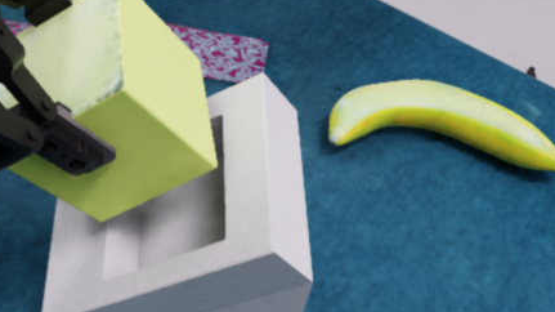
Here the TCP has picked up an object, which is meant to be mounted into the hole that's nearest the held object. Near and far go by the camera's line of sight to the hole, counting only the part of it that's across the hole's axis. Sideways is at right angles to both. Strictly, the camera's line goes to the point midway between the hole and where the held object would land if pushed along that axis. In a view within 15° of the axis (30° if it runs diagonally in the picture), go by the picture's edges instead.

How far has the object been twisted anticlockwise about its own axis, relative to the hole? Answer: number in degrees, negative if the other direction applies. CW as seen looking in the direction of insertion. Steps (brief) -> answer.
Across its leading end, its midline runs from (98, 167) to (209, 110)
Matched to the hole, that would run from (98, 162) to (210, 116)
So it's rolled about 6° anticlockwise
Answer: 6
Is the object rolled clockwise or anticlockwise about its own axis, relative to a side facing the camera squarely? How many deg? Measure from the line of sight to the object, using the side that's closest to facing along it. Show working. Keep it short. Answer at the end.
Across its leading end, its midline runs from (98, 167) to (209, 110)
Square to the camera, that would run from (109, 194) to (194, 86)
So it's rolled about 35° clockwise
Answer: clockwise, 35°
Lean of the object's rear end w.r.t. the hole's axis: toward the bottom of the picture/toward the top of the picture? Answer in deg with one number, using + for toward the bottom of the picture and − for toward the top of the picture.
1
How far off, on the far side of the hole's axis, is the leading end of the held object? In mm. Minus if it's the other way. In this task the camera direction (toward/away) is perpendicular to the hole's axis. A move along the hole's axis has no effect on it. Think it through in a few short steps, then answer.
Leading end at (152, 140), hole at (163, 196)
Gap along the axis ≈ 8.7 mm
Pushed straight in, it lands at (162, 148)
Its miss has a component of 29.8 px further from the camera
Scale that way ≈ 1.27 px/mm
Offset = 29.8 / 1.27 = 23.5 mm
Answer: 23.5
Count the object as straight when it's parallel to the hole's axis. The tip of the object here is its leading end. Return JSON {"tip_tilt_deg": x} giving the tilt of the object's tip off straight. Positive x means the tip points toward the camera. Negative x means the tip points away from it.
{"tip_tilt_deg": -3}
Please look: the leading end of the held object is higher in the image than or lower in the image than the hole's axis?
higher
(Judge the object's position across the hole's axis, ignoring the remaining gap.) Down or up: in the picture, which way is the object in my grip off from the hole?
up
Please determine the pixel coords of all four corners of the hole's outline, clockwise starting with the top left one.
(112, 161), (223, 113), (225, 239), (102, 281)
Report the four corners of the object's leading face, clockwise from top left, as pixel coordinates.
(96, 117), (201, 59), (219, 168), (101, 224)
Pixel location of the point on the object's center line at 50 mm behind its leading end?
(86, 88)
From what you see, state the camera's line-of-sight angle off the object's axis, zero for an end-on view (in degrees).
49°
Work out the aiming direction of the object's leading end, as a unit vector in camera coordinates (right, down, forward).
[0.49, 0.40, 0.77]
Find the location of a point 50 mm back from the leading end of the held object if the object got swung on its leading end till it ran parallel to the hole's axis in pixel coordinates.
(84, 84)
